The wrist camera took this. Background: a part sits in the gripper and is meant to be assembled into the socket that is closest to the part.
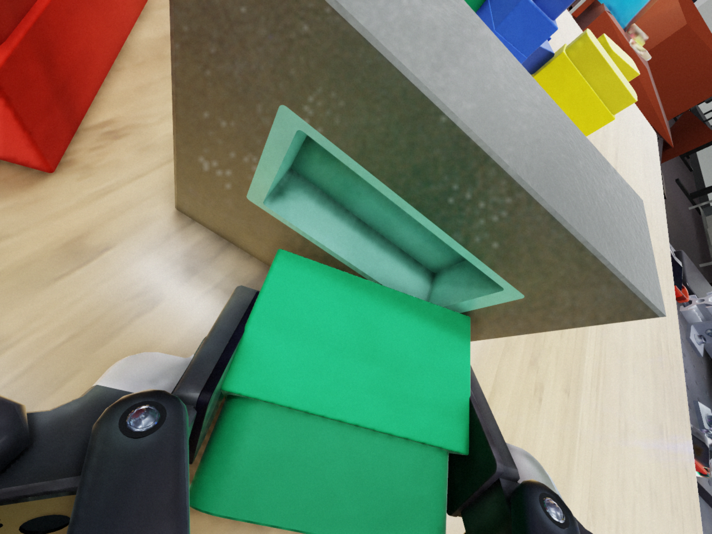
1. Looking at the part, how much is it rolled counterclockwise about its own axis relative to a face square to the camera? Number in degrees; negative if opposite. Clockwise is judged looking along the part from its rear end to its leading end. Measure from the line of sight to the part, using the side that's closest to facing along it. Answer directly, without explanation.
-15

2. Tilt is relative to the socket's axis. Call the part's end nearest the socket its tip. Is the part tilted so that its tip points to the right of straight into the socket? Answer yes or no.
no

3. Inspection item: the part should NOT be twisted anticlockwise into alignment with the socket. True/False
True

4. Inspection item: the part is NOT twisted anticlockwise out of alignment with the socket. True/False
False

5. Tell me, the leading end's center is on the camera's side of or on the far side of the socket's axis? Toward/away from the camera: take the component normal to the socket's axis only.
far side

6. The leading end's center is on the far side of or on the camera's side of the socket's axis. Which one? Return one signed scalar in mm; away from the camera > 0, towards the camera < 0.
26
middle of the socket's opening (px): [377, 244]
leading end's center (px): [363, 302]
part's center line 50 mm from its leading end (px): [325, 478]
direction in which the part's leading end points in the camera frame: [0.20, -0.83, 0.53]
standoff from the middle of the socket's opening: 6 mm
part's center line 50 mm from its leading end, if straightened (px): [296, 467]
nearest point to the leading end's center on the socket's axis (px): [370, 261]
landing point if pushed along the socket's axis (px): [369, 288]
